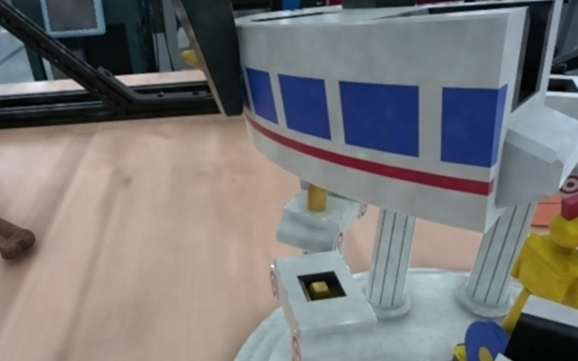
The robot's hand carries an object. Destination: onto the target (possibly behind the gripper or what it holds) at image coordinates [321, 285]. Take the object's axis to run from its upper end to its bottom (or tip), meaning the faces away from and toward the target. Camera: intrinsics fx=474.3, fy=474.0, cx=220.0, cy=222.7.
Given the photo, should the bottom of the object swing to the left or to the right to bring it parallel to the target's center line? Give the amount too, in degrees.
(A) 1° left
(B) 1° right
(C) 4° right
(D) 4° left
D

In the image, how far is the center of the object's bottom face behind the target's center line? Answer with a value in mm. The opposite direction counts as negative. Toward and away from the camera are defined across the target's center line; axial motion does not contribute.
-2

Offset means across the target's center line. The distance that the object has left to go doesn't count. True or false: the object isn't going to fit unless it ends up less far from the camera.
False

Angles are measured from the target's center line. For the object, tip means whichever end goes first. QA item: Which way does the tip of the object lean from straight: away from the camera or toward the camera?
The tip leans 8° toward the camera.

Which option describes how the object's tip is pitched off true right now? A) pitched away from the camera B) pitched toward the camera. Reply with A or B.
B

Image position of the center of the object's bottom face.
(334, 138)

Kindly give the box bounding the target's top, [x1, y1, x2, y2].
[271, 248, 380, 330]

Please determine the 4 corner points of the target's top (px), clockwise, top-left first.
(271, 258), (339, 248), (380, 318), (299, 330)

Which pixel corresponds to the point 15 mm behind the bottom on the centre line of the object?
(334, 74)

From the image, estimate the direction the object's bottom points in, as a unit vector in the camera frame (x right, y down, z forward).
[0.10, 0.90, 0.42]

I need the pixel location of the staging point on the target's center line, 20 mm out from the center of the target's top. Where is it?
(325, 231)

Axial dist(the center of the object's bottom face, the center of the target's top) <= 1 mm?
No

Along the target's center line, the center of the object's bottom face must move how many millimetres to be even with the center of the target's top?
49 mm

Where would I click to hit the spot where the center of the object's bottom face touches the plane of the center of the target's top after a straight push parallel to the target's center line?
(323, 289)

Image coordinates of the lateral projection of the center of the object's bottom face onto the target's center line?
(331, 135)
